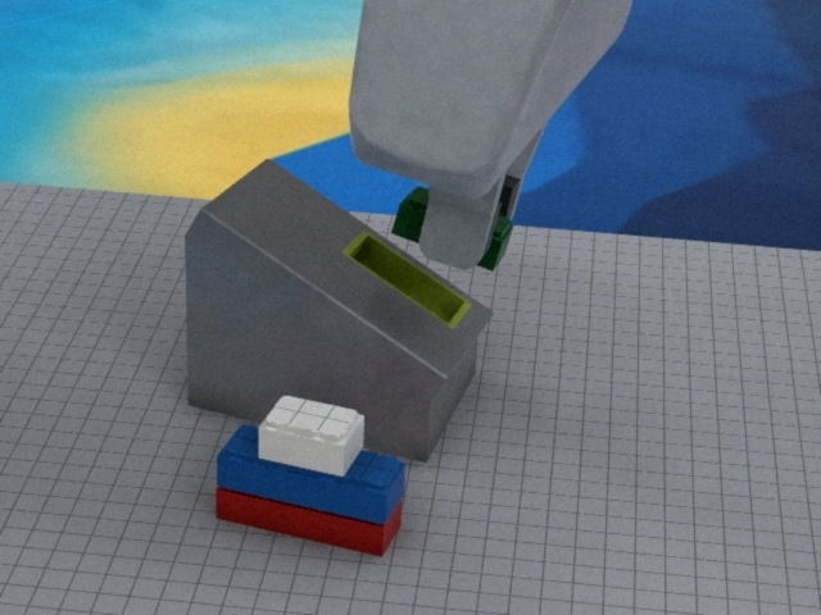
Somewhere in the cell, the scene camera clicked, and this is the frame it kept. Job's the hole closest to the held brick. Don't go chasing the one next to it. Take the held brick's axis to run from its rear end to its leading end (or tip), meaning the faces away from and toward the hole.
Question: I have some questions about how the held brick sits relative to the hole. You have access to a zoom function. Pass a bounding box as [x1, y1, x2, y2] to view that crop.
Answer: [260, 140, 520, 400]
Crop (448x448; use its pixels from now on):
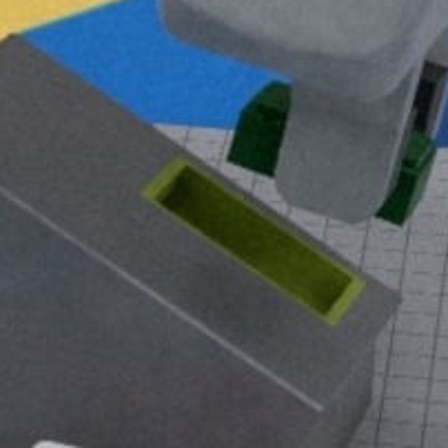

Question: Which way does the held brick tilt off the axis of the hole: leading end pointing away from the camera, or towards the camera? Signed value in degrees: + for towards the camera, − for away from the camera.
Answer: 1

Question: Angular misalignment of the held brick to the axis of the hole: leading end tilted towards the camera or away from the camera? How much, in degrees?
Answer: 1 degree towards

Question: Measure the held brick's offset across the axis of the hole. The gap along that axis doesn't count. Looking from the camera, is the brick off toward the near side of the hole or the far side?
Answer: Near side

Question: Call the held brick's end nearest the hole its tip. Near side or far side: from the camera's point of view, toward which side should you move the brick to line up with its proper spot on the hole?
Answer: Far side

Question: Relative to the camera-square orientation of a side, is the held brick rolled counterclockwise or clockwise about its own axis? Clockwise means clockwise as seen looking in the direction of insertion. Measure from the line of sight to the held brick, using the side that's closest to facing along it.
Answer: Clockwise

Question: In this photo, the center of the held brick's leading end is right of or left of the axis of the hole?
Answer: Right

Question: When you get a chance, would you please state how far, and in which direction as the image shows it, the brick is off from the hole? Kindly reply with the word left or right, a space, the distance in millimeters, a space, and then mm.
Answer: right 4 mm

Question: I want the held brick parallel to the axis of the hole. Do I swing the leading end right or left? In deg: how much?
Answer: 15 degrees left

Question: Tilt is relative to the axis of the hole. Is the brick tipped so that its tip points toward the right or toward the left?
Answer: Its tip points toward the right.

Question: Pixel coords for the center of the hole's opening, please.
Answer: [254, 239]

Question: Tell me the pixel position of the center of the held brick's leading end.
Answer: [324, 179]

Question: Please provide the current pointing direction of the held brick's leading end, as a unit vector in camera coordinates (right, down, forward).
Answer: [-0.27, 0.87, 0.40]

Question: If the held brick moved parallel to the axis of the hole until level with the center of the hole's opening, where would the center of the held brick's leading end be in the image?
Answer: [273, 257]
